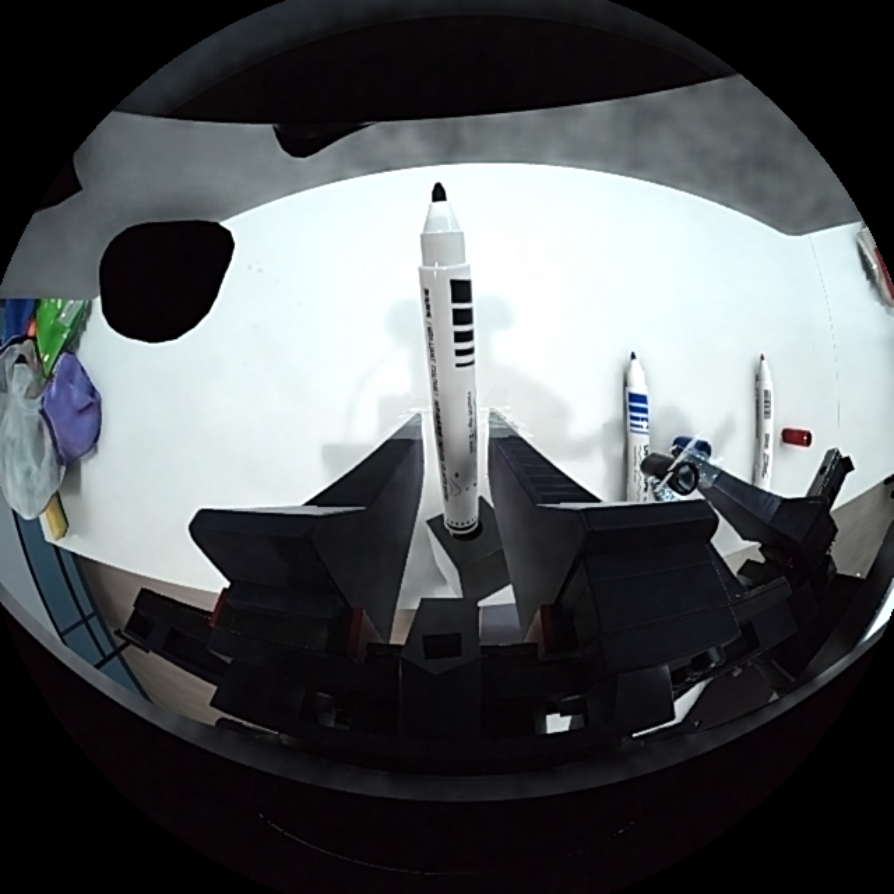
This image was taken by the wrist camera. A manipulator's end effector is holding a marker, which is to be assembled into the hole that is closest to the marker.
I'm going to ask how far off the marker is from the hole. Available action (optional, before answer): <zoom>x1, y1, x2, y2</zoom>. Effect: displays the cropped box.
<zoom>340, 380, 550, 590</zoom>
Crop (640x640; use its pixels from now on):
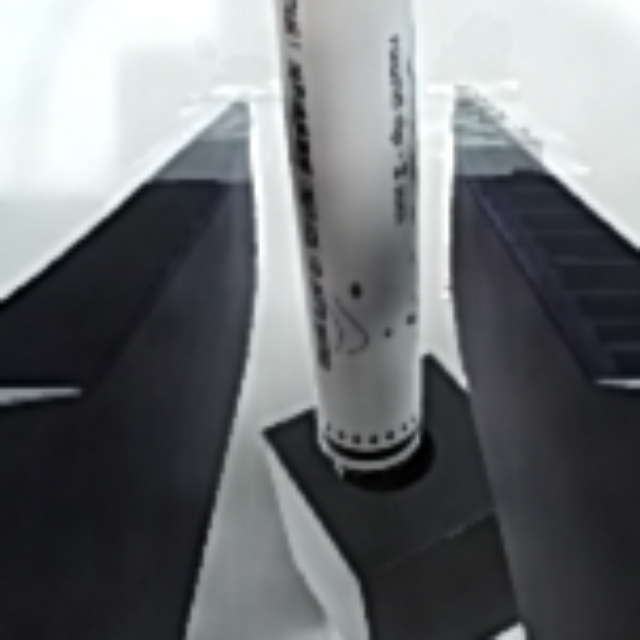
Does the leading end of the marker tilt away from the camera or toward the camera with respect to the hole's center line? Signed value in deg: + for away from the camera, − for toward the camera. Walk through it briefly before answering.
Leading end at [370, 448]
50 mm back along its center line: [355, 189]
If it were straight, that would be at [330, 176]
The difference has a component of 15.0 px toward the camera
At about 4.66 px/mm, that's 15.0 / 4.66 = 3.2 mm
Its rear end leans asin(3.2 / 50) = 4° that way, so its leading end points away from the camera
Answer: +4
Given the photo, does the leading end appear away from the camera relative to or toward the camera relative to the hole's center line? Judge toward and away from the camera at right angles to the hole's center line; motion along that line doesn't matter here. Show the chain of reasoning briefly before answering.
Leading end at [370, 448], hole at [385, 453]
Gap along the axis ≈ 11.8 mm
Pushed straight in, it lands at [377, 495]
Its miss has a component of 40.5 px toward the camera
Scale that way ≈ 4.66 px/mm
Offset = 40.5 / 4.66 = 8.7 mm
Answer: Toward
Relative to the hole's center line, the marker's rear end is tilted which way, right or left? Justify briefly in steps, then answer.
Leading end at [370, 448]
50 mm back along its center line: [355, 189]
If it were straight, that would be at [330, 176]
The difference has a component of 22.6 px right
At about 8.32 px/mm, that's 22.6 / 8.32 = 2.7 mm
Its rear end leans asin(2.7 / 50) = 3° that way, so its leading end points left
Answer: Right
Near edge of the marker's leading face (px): [375, 481]
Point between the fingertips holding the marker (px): [353, 130]
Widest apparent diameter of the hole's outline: 100 px
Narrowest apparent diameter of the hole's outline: 76 px
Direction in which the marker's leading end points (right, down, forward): [0.07, 0.78, 0.62]
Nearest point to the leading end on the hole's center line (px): [378, 406]
